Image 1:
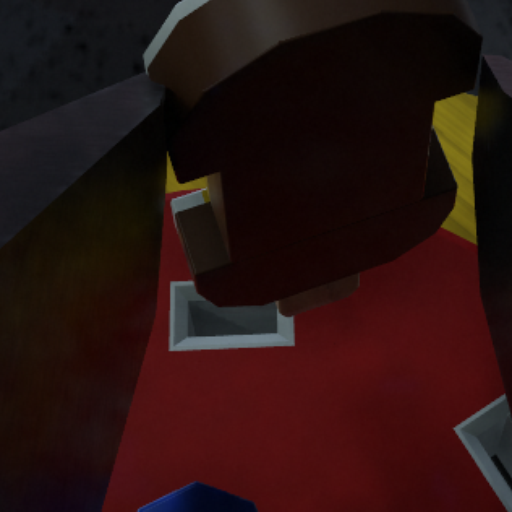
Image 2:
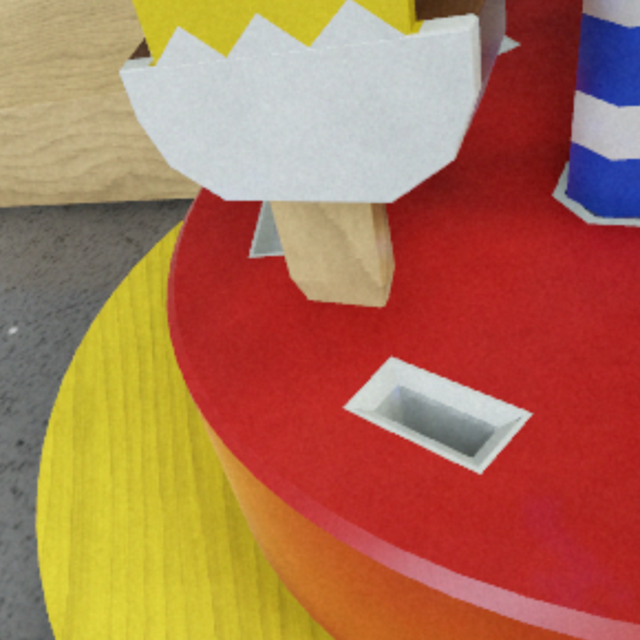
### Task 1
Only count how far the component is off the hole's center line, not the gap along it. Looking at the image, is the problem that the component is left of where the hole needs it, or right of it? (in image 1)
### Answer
It's right of it.
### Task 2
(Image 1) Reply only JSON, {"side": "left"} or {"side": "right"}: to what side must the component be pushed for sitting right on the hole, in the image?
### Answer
{"side": "left"}
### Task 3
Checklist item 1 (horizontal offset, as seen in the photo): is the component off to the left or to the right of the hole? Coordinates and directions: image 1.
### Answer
Right
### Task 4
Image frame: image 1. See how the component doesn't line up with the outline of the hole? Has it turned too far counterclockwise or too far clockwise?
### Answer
counterclockwise
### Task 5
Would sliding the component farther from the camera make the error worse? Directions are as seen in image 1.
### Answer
No
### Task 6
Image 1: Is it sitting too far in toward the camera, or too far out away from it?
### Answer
Too far in toward the camera
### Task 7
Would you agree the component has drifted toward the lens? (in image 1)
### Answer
Yes
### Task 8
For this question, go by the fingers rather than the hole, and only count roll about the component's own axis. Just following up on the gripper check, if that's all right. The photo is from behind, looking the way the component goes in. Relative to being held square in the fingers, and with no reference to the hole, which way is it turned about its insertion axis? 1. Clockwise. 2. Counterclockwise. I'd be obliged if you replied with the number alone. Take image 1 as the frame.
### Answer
2
